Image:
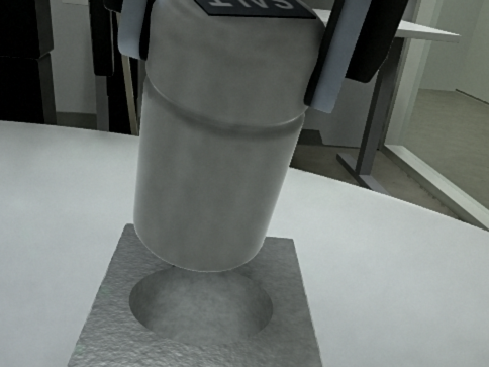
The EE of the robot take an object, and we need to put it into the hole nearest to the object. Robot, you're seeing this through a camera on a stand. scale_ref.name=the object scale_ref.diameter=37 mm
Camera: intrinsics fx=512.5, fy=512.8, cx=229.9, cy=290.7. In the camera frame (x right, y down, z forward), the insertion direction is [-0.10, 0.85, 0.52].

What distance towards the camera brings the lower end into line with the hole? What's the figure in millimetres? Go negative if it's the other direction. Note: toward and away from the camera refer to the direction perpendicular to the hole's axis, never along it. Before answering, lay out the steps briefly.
Lower end at (198, 229), hole at (201, 300)
Gap along the axis ≈ 13.3 mm
Pushed straight in, it lands at (195, 270)
Its miss has a component of 29.7 px further from the camera
Scale that way ≈ 1.83 px/mm
Offset = 29.7 / 1.83 = 16.2 mm
=> 16.2
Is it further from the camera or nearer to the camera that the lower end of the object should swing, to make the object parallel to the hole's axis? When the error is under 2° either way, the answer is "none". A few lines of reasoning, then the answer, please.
If it were straight, the object would be seen about 65° from end-on
It's seen about 50° from end-on
Its upper end leans 65 - 50 = 15° nearer to the camera, so its lower end points further from the camera
=> nearer
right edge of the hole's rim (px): (272, 306)
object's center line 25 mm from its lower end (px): (214, 153)
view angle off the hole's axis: 57°
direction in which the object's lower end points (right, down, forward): [-0.20, 0.67, 0.72]
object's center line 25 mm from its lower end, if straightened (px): (205, 140)
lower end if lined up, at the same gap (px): (205, 257)
